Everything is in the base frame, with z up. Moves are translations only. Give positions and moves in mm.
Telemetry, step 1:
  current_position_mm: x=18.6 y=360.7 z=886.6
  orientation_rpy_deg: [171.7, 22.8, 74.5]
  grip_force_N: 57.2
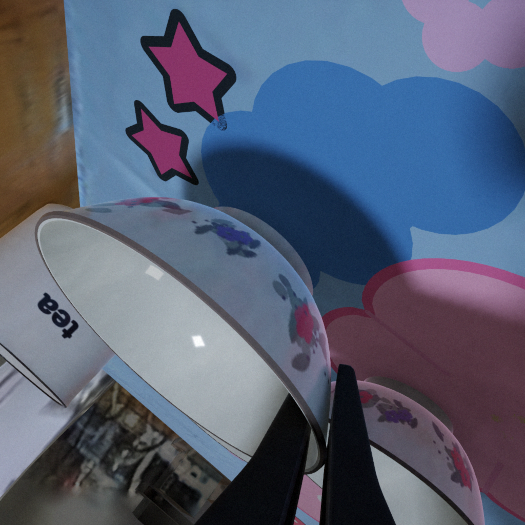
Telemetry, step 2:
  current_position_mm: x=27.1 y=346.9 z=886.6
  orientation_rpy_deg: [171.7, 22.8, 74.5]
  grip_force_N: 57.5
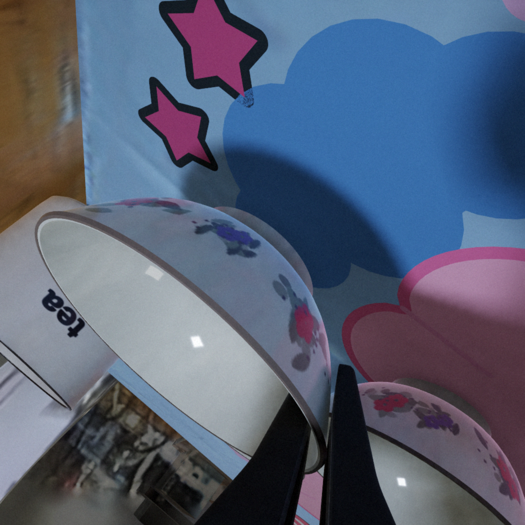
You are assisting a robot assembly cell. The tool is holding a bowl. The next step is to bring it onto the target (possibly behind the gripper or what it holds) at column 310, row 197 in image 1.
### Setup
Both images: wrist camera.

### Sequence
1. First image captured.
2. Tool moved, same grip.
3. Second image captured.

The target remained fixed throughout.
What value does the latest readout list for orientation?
[171.7, 22.8, 74.5]

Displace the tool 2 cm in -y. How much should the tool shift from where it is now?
x=0.0 y=-20.0 z=0.0

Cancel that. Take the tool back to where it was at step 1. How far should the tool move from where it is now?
x=-8.5 y=13.8 z=0.0
